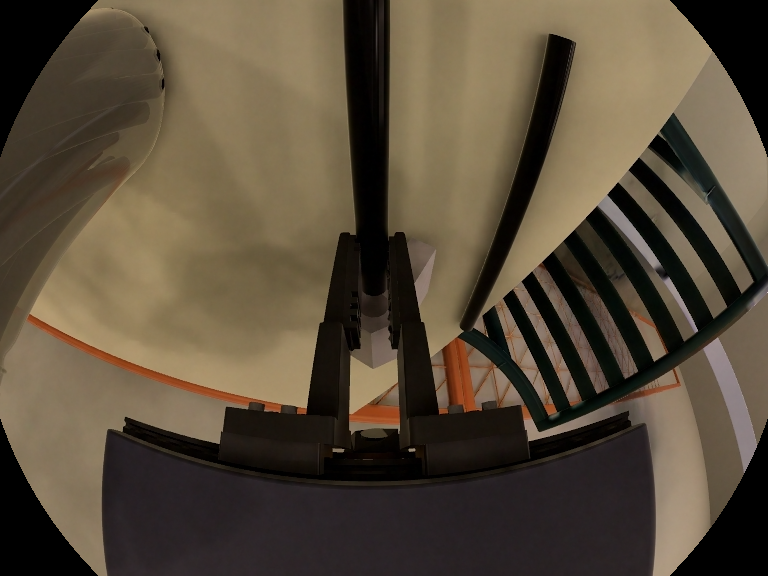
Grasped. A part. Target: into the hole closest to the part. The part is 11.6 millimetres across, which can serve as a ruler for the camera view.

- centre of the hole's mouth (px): [373, 304]
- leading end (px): [374, 285]
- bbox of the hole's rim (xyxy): [358, 292, 388, 317]
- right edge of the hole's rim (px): [389, 304]
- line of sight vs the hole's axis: 36°
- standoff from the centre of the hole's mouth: 7.9 mm
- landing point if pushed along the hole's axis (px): [374, 296]
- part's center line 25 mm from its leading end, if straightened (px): [373, 241]
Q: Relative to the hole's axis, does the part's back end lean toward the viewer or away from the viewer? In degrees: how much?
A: 2° away
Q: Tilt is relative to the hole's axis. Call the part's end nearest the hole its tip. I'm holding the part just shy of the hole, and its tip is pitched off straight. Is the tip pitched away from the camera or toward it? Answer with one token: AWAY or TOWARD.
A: TOWARD
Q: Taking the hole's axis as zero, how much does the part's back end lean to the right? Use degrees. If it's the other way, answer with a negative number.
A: -1
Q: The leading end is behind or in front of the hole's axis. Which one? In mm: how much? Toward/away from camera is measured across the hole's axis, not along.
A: 4.1 mm behind
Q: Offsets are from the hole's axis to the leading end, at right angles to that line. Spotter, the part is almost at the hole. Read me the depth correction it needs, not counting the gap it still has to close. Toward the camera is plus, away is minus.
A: +4.1 mm
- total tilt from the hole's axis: 2°
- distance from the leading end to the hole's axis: 4.2 mm
